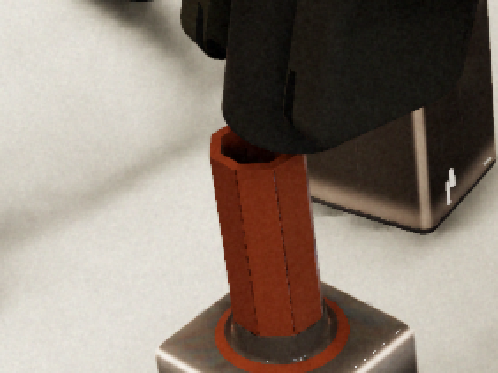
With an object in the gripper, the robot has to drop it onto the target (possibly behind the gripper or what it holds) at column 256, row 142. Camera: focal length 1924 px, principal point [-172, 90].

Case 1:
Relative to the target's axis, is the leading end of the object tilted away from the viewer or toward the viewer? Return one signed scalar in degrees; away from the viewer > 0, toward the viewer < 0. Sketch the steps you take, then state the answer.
Leading end at [289, 113]
10 mm back along its center line: [297, 49]
If it were straight, that would be at [281, 46]
The difference has a component of 3.4 px toward the viewer
At about 4.41 px/mm, that's 3.4 / 4.41 = 0.8 mm
Its upper end leans asin(0.8 / 10) = 5° that way, so its leading end points away from the viewer
=> 5
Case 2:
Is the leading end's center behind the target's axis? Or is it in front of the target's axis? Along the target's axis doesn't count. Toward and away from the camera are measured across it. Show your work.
Leading end at [289, 113], target at [256, 142]
Gap along the axis ≈ 8.4 mm
Pushed straight on, it lands at [295, 166]
Its miss has a component of 28.2 px toward the viewer
Scale that way ≈ 4.52 px/mm
Offset = 28.2 / 4.52 = 6.2 mm
=> in front
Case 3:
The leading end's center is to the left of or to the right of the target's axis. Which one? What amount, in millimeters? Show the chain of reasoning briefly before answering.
Leading end at [289, 113], target at [256, 142]
Gap along the axis ≈ 8.4 mm
Pushed straight on, it lands at [295, 166]
Its miss has a component of 36.4 px to the right
Scale that way ≈ 7.93 px/mm
Offset = 36.4 / 7.93 = 4.6 mm
=> right, 4.6 mm
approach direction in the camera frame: [0.22, 0.82, 0.52]
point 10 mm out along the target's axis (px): [247, 79]
